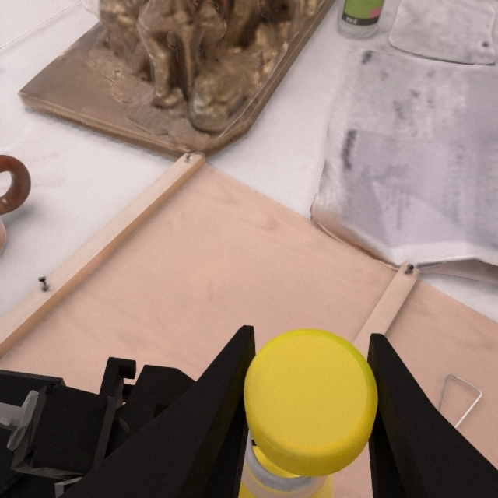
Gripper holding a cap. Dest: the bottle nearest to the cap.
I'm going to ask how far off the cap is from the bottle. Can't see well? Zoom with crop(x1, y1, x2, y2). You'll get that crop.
crop(220, 248, 470, 498)
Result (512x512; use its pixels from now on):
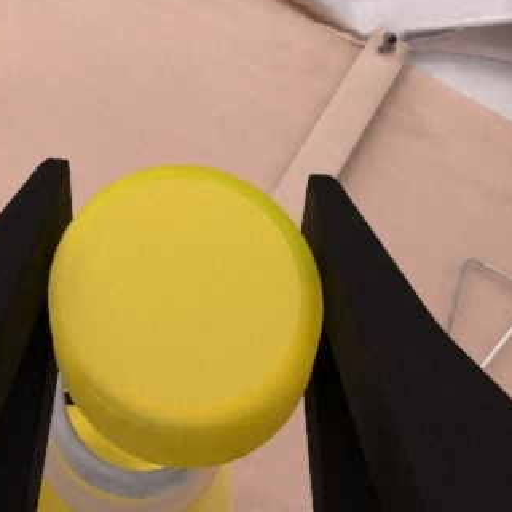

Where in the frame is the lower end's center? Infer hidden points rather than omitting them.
(181, 331)

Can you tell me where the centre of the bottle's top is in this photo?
(136, 388)

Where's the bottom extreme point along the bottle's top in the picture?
(141, 485)

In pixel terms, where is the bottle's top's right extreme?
(223, 389)

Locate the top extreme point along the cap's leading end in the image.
(173, 210)

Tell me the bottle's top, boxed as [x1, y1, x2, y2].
[51, 303, 222, 483]

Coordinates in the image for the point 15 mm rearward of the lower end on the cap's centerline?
(183, 293)

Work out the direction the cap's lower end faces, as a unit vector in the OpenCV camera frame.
[0.09, 0.56, 0.83]

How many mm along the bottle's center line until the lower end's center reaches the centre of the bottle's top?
Unclear from nearly end-on: probably 24 to 41 mm. A look from the side would help.

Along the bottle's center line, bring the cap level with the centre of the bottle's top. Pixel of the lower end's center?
(155, 385)

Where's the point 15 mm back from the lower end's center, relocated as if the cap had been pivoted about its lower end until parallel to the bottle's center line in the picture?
(199, 293)

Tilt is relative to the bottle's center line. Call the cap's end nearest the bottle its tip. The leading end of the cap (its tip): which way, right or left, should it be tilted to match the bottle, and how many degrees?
Left, 7°

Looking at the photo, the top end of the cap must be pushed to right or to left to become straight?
right

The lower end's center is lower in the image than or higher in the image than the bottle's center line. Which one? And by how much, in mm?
higher, 0.5 mm

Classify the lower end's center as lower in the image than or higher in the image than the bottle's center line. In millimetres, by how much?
higher, 0.5 mm
